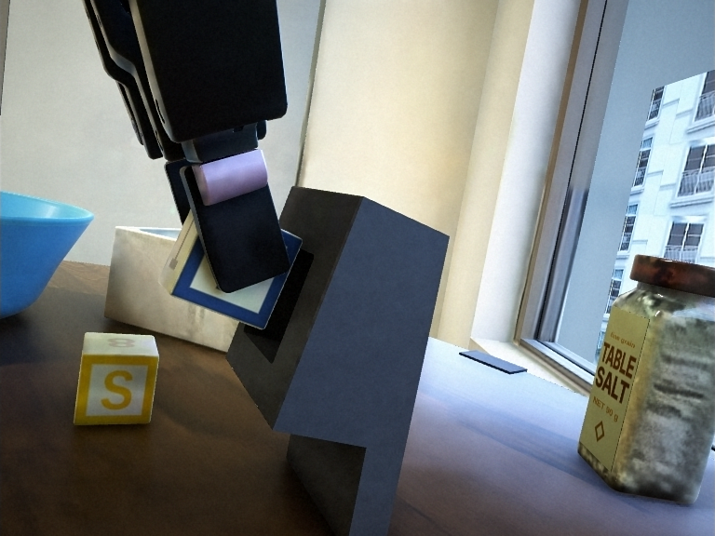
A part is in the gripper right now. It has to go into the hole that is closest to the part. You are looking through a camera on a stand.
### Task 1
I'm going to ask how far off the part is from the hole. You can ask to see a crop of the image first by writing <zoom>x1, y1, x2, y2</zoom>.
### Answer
<zoom>170, 150, 450, 430</zoom>
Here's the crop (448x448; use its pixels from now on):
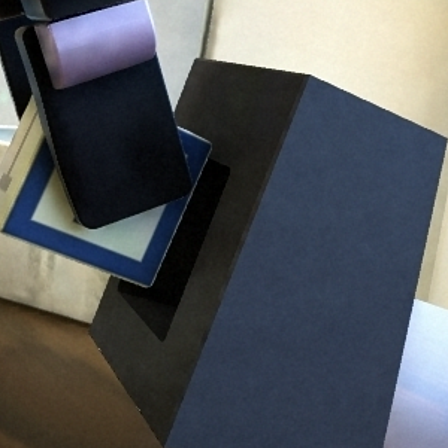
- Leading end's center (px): (159, 207)
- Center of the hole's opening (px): (168, 234)
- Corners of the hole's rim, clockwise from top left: (173, 142), (232, 168), (163, 344), (116, 289)
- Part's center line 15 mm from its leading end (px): (93, 178)
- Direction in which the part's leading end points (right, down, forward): [0.80, 0.39, 0.46]
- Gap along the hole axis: 3.0 mm
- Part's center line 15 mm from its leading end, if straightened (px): (91, 184)
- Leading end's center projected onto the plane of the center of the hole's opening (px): (173, 211)
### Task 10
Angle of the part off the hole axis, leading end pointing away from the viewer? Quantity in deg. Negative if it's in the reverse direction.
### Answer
-1.0
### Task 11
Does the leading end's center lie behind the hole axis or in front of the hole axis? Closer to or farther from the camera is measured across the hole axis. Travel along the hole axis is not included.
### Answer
Behind
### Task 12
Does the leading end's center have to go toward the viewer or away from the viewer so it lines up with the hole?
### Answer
Toward
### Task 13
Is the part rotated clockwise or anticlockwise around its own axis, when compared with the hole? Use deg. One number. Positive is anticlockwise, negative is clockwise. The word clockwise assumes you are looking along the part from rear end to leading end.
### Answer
+4.8
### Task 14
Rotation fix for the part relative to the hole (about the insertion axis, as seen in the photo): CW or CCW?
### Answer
CW
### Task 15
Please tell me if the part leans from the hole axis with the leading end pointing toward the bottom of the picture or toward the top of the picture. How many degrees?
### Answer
Down, 4.4°
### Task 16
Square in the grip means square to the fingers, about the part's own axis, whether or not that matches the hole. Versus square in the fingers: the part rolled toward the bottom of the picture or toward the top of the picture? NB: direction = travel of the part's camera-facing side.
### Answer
Up
